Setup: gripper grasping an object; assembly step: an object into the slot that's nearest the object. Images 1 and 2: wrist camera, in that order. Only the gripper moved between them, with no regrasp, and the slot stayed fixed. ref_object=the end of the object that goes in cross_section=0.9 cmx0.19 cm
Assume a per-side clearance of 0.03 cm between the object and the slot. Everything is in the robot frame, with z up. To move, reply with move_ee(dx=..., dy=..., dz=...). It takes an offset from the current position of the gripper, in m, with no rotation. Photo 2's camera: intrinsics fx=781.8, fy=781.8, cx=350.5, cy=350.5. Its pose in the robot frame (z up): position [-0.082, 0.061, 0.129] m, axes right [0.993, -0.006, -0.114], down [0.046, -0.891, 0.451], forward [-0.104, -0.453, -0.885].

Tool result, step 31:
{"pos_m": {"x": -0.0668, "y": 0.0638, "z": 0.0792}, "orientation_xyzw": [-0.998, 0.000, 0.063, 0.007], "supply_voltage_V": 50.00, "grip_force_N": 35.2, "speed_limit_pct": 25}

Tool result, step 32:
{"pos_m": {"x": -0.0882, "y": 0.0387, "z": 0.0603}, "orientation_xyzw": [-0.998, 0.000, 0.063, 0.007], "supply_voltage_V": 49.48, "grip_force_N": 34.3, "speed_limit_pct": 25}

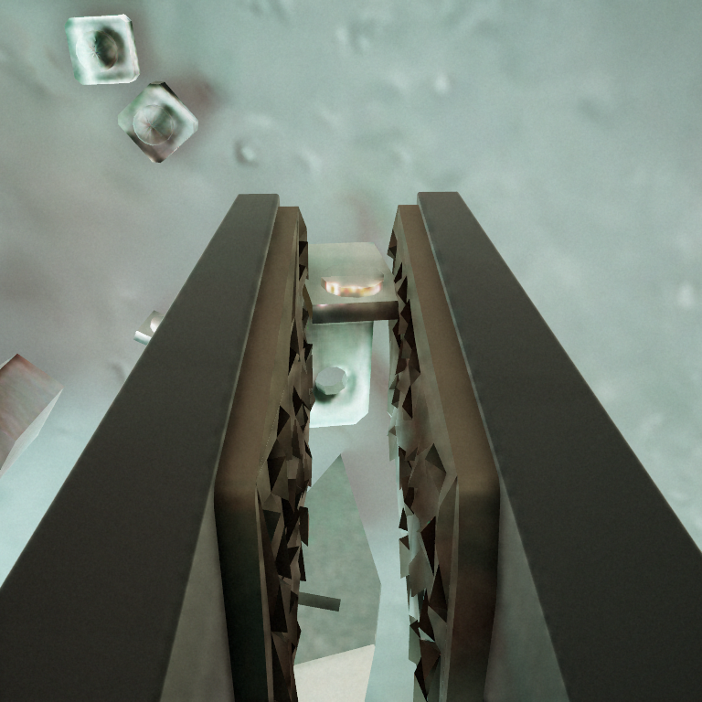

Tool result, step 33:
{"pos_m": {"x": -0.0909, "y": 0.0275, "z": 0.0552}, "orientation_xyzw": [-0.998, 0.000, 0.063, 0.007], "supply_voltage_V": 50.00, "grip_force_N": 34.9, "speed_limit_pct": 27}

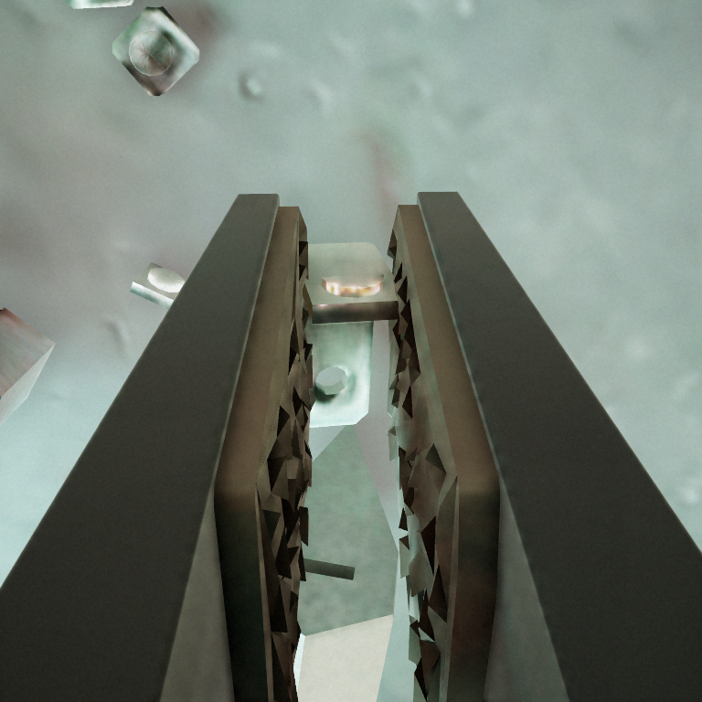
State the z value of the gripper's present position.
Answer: 0.0552
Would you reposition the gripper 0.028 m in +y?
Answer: move_ee(dx=0.0000, dy=0.0280, dz=0.0000)
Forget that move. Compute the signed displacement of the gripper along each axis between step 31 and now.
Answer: {"x": -0.0241, "y": -0.0363, "z": -0.0240}
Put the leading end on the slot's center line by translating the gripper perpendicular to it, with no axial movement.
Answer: move_ee(dx=0.0012, dy=-0.0002, dz=-0.0033)
